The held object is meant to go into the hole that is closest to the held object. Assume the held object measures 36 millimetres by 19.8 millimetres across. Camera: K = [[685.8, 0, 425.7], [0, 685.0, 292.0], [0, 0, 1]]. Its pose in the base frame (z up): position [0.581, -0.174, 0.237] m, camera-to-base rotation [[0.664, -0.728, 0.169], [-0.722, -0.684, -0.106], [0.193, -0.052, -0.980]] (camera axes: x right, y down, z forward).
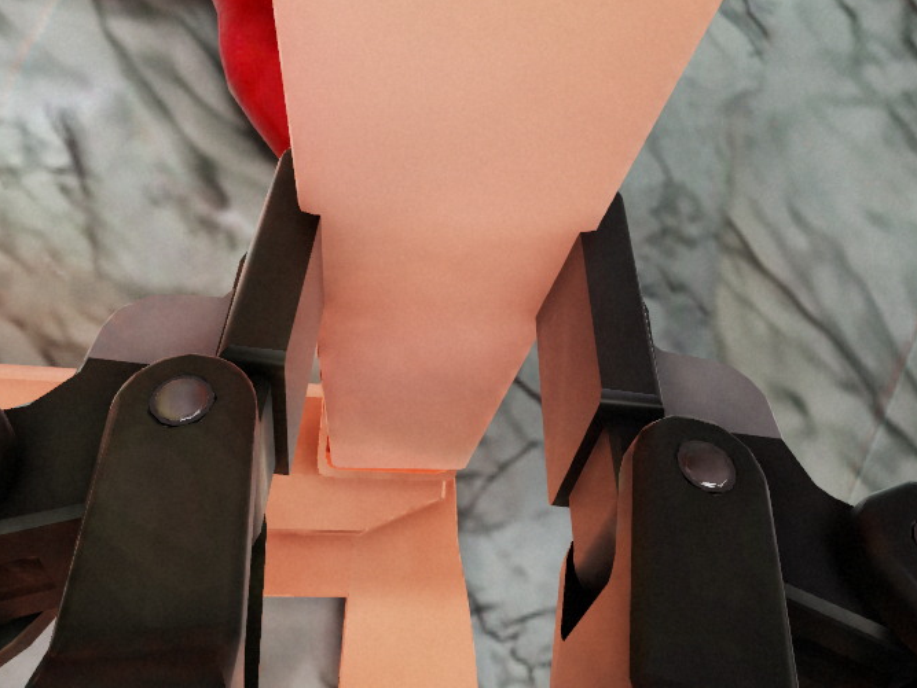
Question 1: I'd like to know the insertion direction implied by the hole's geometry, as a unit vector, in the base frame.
[0.00, 0.00, -1.00]
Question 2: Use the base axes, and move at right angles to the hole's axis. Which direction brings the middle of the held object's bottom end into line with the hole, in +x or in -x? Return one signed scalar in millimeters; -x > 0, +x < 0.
+2.8
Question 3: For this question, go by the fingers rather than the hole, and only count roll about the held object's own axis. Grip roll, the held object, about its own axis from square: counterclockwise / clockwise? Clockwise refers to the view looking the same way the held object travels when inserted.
Counterclockwise
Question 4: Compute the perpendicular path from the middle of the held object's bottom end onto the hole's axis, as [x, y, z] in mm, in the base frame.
[-2.8, -1.8, 0.0]
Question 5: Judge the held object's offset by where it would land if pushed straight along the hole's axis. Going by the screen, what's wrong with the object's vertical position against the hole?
It's high
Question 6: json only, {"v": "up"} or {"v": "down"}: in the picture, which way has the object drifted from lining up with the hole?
{"v": "up"}
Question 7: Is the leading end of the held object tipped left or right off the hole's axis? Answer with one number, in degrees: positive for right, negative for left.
+5
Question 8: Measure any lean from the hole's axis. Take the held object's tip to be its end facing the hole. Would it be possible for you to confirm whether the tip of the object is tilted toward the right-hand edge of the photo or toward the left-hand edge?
It is tilted toward the right-hand edge.
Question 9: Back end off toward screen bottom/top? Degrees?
Toward screen top, 25°
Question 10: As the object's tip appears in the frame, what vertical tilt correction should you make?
Tip tilted up
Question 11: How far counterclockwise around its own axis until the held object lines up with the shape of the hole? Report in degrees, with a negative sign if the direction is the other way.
-1
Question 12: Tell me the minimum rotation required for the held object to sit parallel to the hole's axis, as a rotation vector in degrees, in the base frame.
[21, -15, 0]
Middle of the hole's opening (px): (391, 437)
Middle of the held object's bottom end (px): (400, 431)
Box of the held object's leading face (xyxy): [330, 395, 467, 469]
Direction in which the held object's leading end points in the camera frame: [-0.09, 0.47, 0.88]
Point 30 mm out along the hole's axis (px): (408, 456)
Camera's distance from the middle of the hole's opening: 20.2 cm
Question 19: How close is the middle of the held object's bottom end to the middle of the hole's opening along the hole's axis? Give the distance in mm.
Unclear from nearly end-on: probably 0 to 21 mm. A side view would settle it.
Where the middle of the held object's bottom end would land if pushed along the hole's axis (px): (393, 425)
